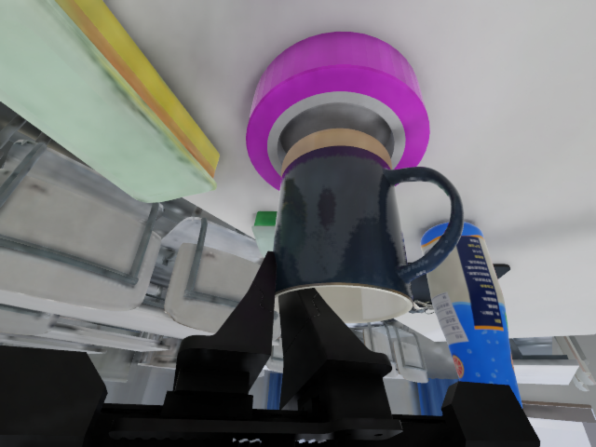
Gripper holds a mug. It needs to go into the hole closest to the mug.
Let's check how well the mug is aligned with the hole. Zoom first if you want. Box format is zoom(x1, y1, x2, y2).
zoom(150, 100, 440, 390)
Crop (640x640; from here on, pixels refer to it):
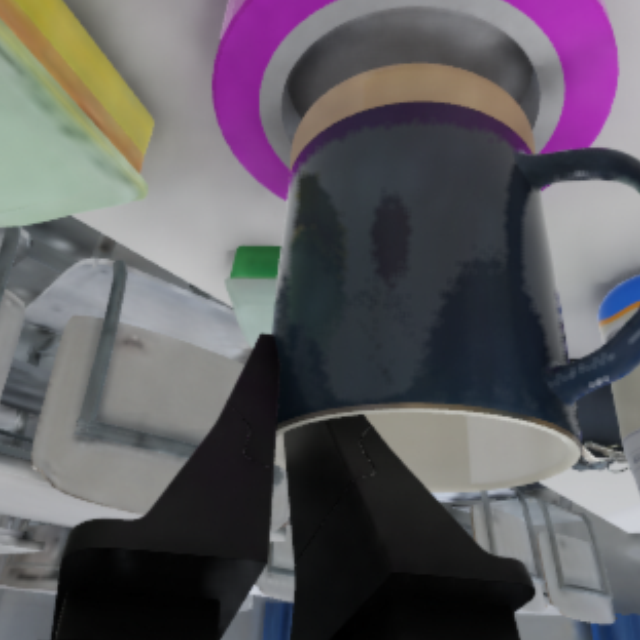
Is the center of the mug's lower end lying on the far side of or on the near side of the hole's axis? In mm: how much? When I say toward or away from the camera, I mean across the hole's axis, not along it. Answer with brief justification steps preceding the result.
Leading end at (409, 149), hole at (407, 118)
Gap along the axis ≈ 5.0 mm
Pushed straight in, it lands at (409, 138)
Its miss has a component of 19.6 px to the far side
Scale that way ≈ 2.17 px/mm
Offset = 19.6 / 2.17 = 9.0 mm
So: Far side, 9.0 mm
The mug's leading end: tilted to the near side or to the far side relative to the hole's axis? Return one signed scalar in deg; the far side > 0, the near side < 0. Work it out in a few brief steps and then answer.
If it were straight, the mug would be seen about 47° from end-on
It's seen about 48° from end-on
Its rear end leans 48 - 47 = 1° to the far side, so its leading end points to the near side
So: -1
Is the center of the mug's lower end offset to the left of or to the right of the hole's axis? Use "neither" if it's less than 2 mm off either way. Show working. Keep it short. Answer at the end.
Leading end at (409, 149), hole at (407, 118)
Gap along the axis ≈ 5.0 mm
Pushed straight in, it lands at (409, 138)
Its miss has a component of 1.5 px right
Scale that way ≈ 3.04 px/mm
Offset = 1.5 / 3.04 = 0.5 mm
So: neither
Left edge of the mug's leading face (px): (299, 154)
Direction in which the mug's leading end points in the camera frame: [0.05, -0.86, 0.51]
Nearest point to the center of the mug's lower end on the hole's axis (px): (407, 130)
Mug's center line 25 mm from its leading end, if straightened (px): (410, 208)
